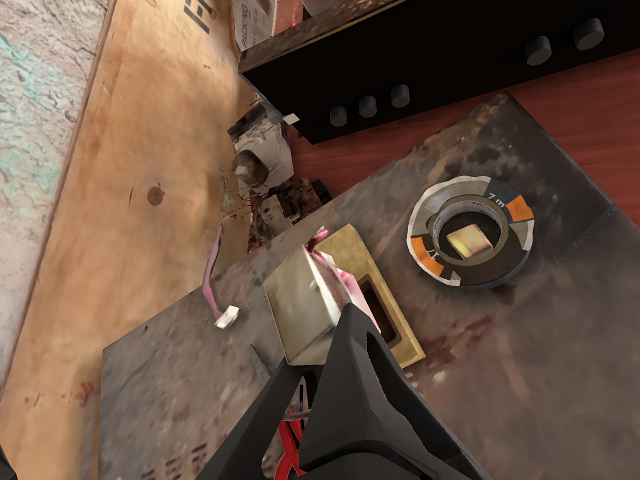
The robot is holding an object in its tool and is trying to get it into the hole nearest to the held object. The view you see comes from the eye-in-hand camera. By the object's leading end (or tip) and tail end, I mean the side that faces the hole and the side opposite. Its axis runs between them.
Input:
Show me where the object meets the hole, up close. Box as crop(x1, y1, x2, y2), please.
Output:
crop(290, 230, 440, 380)
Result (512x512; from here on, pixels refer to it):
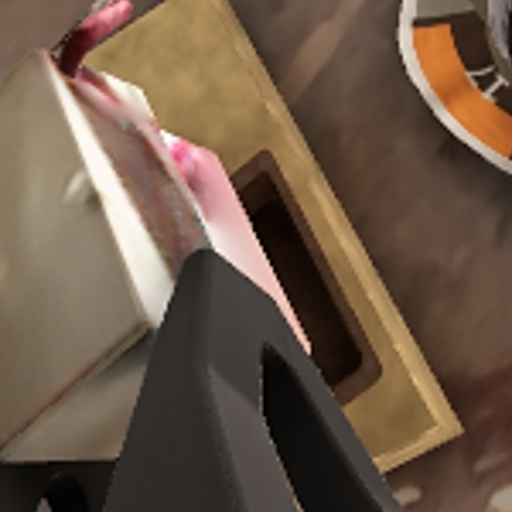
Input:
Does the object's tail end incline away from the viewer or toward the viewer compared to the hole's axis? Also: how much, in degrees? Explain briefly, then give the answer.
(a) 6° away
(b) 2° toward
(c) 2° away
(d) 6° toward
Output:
If it were straight, the object would be seen about 25° from end-on
It's seen about 31° from end-on
Its tail end leans 31 - 25 = 6° away from the viewer, so its leading end points toward the viewer
Answer: a
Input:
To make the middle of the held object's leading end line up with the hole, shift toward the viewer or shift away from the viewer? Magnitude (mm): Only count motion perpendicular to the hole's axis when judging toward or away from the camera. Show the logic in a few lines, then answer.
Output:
Leading end at [213, 288], hole at [260, 301]
Gap along the axis ≈ 18.7 mm
Pushed straight in, it lands at [258, 302]
Its miss has a component of 2.0 px away from the viewer
Scale that way ≈ 5.58 px/mm
Offset = 2.0 / 5.58 = 0.4 mm
Answer: 0.4 mm toward
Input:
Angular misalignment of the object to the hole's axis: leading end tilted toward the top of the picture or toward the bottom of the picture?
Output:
up
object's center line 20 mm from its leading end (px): [141, 277]
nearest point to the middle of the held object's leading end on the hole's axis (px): [216, 287]
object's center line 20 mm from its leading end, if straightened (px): [157, 269]
